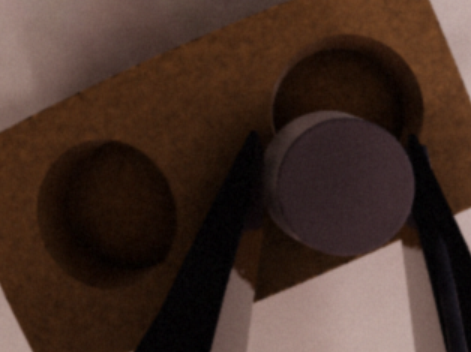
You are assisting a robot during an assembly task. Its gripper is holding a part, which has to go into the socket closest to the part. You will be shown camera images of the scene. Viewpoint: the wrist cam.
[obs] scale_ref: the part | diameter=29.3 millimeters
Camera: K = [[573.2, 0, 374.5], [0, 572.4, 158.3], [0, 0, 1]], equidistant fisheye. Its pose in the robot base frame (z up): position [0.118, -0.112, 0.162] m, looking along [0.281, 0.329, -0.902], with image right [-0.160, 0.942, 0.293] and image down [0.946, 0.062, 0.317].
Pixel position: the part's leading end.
(328, 179)

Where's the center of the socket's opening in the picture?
(348, 110)

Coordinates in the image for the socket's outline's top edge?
(348, 34)

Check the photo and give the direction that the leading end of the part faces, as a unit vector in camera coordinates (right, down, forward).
[-0.16, 0.00, 0.99]

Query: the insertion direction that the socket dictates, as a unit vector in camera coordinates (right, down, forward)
[-0.16, -0.04, 0.99]

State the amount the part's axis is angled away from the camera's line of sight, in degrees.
5°

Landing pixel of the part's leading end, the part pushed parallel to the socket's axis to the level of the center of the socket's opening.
(328, 179)

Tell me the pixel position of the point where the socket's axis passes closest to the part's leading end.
(348, 110)

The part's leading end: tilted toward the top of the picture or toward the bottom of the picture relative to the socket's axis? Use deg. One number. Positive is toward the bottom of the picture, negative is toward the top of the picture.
2

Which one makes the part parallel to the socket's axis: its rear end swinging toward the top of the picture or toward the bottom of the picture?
Down

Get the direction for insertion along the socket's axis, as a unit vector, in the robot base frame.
[0.27, 0.17, -0.95]

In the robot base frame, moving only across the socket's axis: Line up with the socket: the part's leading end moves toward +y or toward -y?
+y

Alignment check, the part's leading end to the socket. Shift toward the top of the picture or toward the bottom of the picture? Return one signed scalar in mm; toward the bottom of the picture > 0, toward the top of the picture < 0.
-15

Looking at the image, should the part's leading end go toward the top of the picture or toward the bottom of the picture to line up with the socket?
Up

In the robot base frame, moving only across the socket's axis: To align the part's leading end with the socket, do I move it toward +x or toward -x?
-x
